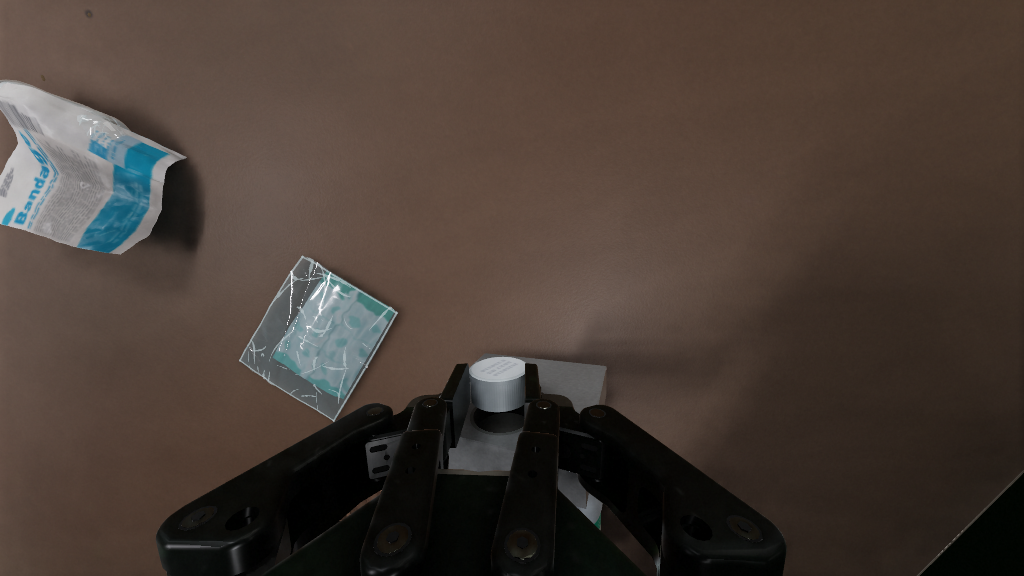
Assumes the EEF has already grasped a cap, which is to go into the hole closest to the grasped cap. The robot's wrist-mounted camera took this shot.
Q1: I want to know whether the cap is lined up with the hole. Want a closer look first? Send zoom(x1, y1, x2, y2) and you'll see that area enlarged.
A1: zoom(440, 320, 570, 450)
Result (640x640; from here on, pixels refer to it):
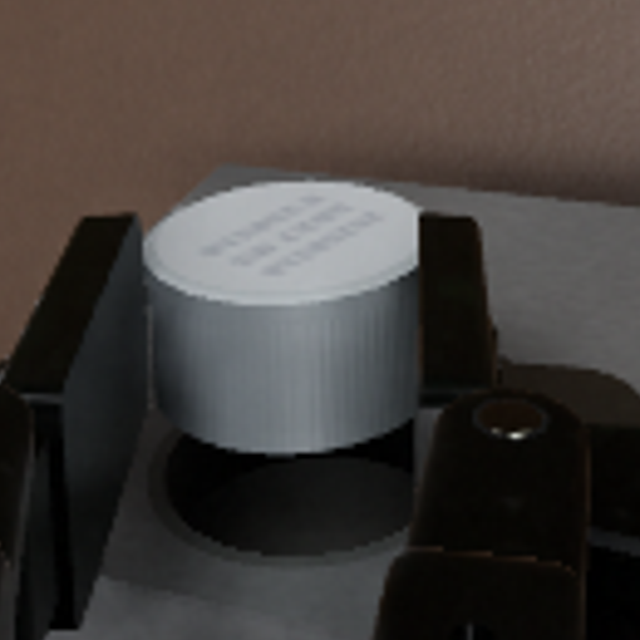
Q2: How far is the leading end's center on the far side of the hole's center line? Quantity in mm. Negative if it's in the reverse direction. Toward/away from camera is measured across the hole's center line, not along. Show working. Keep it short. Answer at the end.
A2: Leading end at (297, 375), hole at (310, 461)
Gap along the axis ≈ 10.1 mm
Pushed straight in, it lands at (304, 462)
Its miss has a component of 0.8 px closer to the camera
Scale that way ≈ 5.55 px/mm
Offset = 0.8 / 5.55 = 0.1 mm
So: -0.1
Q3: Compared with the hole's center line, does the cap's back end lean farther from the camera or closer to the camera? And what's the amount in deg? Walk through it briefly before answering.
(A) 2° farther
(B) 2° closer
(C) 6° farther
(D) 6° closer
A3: Leading end at (297, 375)
10 mm back along its center line: (293, 285)
If it were straight, that would be at (291, 287)
The difference has a component of 1.8 px farther from the camera
At about 4.61 px/mm, that's 1.8 / 4.61 = 0.4 mm
Its back end leans asin(0.4 / 10) = 2° that way, so its leading end points closer to the camera
So: A
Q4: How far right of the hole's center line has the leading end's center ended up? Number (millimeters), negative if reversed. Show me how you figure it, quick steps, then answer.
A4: Leading end at (297, 375), hole at (310, 461)
Gap along the axis ≈ 10.1 mm
Pushed straight in, it lands at (304, 462)
Its miss has a component of 6.0 px left
Scale that way ≈ 9.48 px/mm
Offset = 6.0 / 9.48 = 0.6 mm
So: -0.6
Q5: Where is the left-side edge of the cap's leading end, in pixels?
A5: (154, 386)
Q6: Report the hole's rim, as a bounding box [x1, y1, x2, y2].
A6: [164, 382, 455, 555]
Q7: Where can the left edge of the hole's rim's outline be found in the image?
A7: (164, 475)
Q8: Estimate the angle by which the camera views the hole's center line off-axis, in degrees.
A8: 57°
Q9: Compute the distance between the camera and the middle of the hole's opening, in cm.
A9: 17.7 cm
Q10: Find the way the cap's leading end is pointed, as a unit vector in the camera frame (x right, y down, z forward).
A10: [0.04, 0.99, 0.16]
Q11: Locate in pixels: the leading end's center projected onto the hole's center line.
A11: (303, 374)
